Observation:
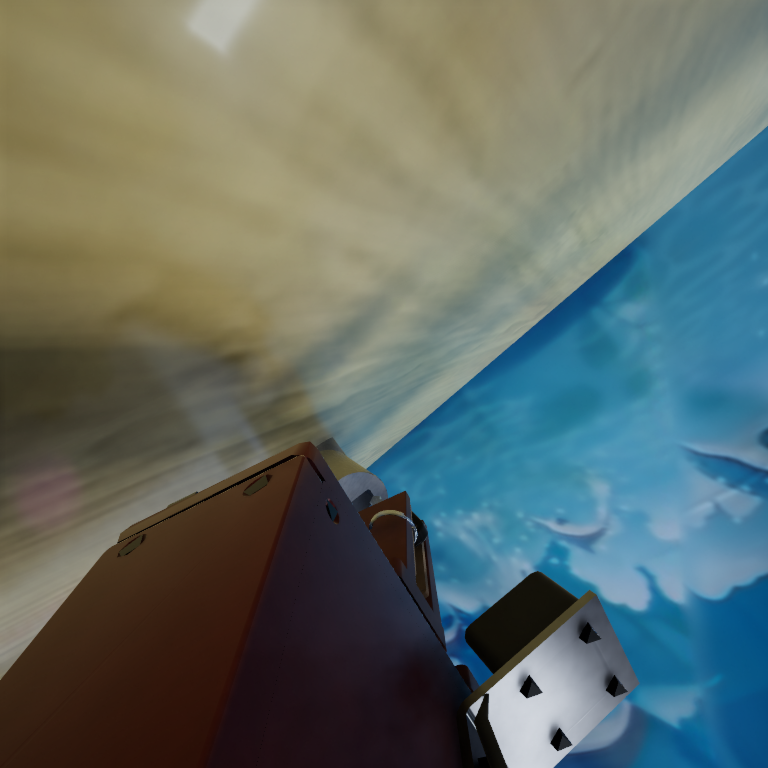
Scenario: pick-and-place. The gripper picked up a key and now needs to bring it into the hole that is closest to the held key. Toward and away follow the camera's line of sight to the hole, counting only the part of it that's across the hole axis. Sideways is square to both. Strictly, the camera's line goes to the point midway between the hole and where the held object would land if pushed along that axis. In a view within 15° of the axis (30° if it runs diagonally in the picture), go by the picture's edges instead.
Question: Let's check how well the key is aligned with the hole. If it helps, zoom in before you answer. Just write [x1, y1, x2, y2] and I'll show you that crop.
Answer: [320, 440, 450, 570]
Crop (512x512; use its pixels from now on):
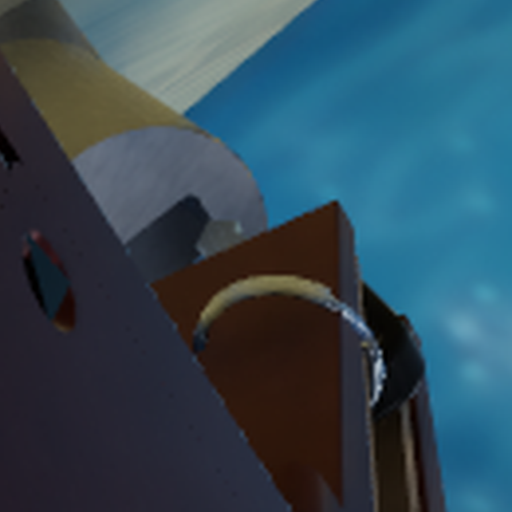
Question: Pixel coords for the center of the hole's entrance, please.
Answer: [143, 264]
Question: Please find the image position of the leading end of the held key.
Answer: [212, 226]
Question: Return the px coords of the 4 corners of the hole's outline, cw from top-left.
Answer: [61, 292], [193, 189], [222, 237], [92, 339]
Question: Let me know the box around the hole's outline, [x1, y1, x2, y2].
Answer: [61, 189, 222, 339]
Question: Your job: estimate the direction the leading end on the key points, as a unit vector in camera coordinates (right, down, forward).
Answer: [-0.25, -0.19, 0.95]
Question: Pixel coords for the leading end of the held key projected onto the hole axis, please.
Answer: [153, 272]
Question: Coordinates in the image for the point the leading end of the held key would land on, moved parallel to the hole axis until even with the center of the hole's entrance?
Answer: [201, 218]
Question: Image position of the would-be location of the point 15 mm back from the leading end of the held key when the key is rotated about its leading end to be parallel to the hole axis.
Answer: [276, 275]
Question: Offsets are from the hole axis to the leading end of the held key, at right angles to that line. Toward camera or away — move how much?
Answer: 2.3 mm toward the camera.
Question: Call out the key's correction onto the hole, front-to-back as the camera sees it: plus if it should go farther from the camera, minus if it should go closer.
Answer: -2.3 mm
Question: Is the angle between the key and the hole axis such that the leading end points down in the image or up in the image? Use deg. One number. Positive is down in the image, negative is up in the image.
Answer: -10
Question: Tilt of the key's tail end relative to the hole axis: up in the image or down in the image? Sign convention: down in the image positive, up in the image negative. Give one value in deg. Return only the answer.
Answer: 10
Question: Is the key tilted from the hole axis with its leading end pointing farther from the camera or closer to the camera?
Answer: Farther
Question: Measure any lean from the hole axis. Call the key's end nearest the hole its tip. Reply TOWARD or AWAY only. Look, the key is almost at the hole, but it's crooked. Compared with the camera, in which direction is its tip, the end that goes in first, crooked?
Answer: AWAY
